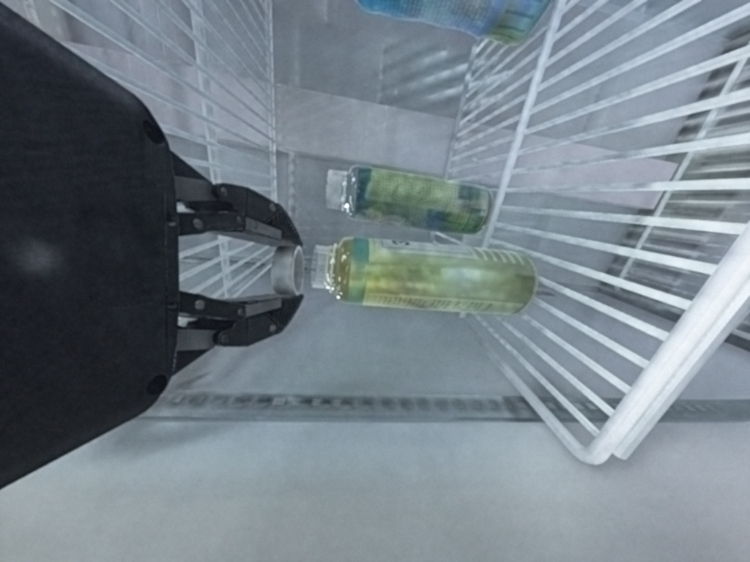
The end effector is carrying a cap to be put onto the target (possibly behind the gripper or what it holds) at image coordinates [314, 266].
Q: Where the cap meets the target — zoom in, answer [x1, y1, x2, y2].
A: [250, 220, 360, 330]
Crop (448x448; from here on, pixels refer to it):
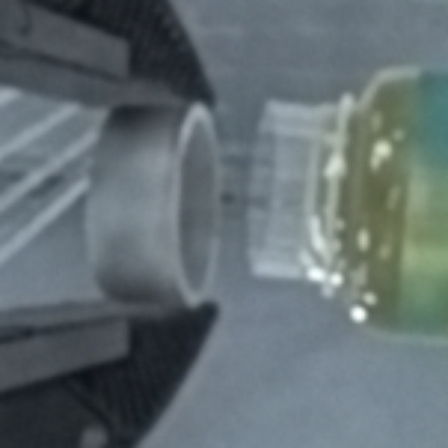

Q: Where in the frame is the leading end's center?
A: [199, 206]

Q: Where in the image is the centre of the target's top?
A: [262, 188]

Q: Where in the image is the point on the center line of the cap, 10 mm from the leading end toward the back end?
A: [147, 204]

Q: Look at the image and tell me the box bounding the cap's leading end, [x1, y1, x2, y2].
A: [175, 104, 219, 306]

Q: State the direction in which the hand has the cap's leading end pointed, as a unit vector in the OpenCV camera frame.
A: [0.99, 0.03, 0.13]

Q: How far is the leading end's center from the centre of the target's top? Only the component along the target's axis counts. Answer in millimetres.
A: 12.2 mm

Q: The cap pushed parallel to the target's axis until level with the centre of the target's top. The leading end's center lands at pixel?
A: [262, 212]

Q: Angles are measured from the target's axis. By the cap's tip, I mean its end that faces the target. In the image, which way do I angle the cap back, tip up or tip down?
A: Tip down

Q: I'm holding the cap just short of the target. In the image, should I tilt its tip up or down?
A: Down

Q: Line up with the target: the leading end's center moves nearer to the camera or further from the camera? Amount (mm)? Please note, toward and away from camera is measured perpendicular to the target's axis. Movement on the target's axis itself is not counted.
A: Can't tell exactly from this view: probably between 11.0 mm nearer and 6.0 mm further. A closer look or another angle would help.
